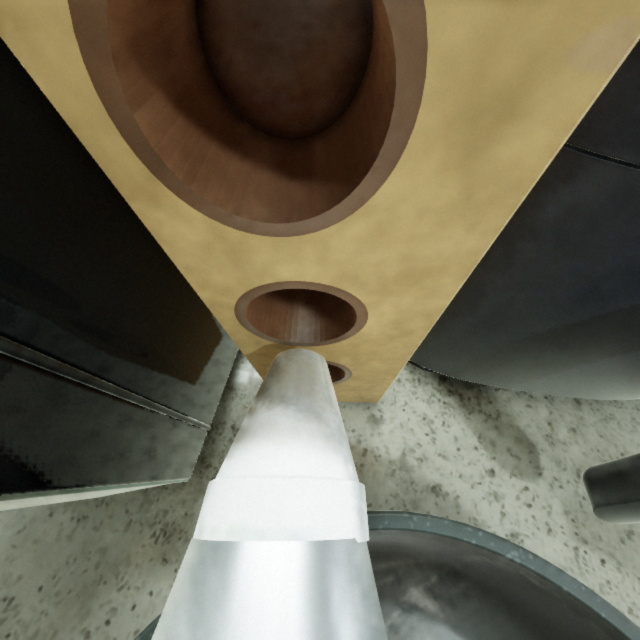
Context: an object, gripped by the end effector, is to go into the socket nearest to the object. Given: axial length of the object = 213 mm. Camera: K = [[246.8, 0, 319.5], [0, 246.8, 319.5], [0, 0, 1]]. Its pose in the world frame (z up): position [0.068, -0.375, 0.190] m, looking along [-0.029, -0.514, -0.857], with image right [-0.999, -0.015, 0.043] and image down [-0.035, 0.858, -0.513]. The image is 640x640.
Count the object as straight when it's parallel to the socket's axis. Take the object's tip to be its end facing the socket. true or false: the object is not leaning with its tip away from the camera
false
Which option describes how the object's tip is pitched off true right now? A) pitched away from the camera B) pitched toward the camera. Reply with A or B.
A
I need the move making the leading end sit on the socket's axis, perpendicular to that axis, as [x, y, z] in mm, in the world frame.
[0.1, 0.0, 10.4]
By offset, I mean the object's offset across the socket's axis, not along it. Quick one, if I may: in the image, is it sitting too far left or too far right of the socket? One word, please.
right
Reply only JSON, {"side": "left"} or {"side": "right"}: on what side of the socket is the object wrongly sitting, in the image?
{"side": "right"}
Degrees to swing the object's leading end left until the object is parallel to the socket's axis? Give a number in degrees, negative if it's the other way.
1
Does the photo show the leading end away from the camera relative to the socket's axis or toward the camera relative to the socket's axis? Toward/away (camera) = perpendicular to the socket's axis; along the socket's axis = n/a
away
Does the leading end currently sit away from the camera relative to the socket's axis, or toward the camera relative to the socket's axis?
away
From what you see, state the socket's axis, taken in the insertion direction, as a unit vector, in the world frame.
[-0.01, -1.00, 0.00]
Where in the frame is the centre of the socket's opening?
[301, 320]
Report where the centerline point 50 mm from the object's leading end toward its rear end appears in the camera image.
[283, 553]
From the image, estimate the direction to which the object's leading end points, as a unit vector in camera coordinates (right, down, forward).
[0.03, -0.78, 0.62]
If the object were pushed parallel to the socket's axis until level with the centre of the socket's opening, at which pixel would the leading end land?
[302, 334]
